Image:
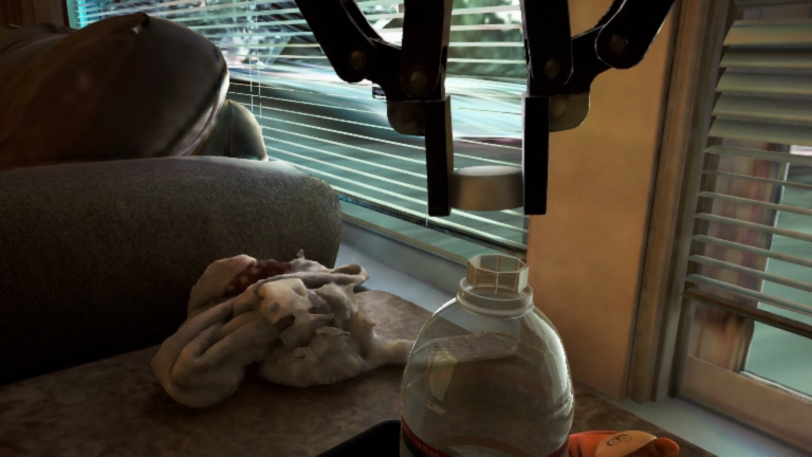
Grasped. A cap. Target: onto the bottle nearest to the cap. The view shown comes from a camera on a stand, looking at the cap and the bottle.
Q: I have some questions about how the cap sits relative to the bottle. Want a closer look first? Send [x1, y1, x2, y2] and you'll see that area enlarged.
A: [410, 150, 580, 320]
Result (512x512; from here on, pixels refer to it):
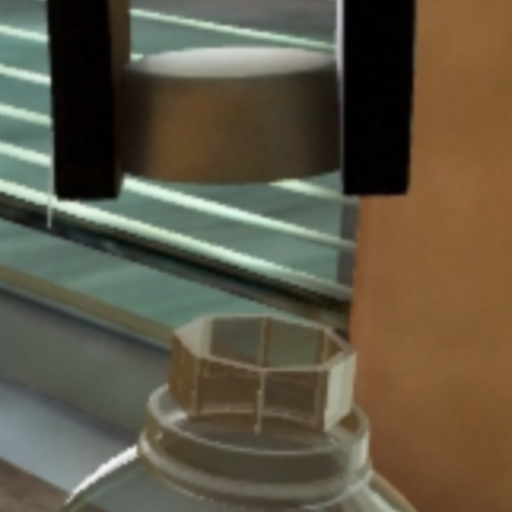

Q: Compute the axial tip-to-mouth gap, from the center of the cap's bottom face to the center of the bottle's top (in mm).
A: 23 mm

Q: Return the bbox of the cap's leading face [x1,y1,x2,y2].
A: [112, 137, 355, 185]

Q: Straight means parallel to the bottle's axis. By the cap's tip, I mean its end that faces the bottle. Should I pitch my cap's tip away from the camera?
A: Yes.

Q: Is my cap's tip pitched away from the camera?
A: No.

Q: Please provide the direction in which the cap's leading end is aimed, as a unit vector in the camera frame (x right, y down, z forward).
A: [0.05, 0.97, 0.23]

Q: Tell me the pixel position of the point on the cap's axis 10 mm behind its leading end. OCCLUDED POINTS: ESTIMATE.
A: (231, 70)

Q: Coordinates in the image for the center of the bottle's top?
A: (264, 341)

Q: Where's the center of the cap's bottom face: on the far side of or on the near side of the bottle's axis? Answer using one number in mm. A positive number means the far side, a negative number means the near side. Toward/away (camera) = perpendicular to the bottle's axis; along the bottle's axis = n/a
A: -8

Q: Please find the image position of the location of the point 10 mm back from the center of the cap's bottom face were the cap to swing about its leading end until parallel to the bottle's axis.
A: (240, 70)

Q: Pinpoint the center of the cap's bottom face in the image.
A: (233, 159)

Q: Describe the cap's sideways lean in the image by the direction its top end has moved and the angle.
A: Left, 5°

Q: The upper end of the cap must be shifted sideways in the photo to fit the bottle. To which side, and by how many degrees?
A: Right, 5°
